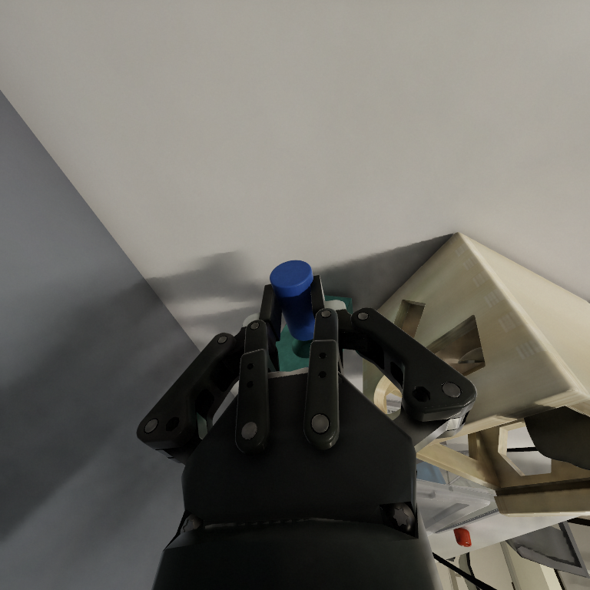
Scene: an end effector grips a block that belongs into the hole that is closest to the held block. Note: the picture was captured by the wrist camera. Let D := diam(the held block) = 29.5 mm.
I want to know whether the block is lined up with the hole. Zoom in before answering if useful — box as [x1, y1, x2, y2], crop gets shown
[220, 230, 380, 390]
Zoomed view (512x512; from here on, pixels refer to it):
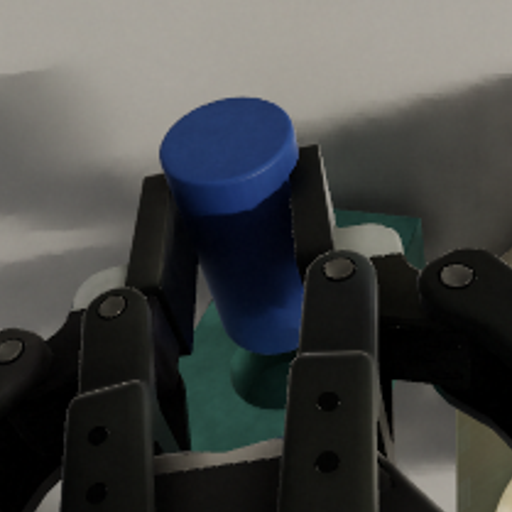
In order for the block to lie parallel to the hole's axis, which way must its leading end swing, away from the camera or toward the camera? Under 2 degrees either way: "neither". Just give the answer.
Toward
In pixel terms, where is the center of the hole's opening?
[281, 364]
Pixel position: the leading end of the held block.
[275, 309]
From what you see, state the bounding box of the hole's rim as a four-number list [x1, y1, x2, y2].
[229, 323, 335, 410]
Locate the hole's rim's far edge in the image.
[270, 326]
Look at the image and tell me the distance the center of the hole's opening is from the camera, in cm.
21.5 cm
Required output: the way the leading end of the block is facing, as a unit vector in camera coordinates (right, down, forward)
[0.21, 0.71, 0.67]
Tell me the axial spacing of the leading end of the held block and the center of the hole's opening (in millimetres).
22 mm
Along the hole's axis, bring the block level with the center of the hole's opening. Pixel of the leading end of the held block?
[291, 361]
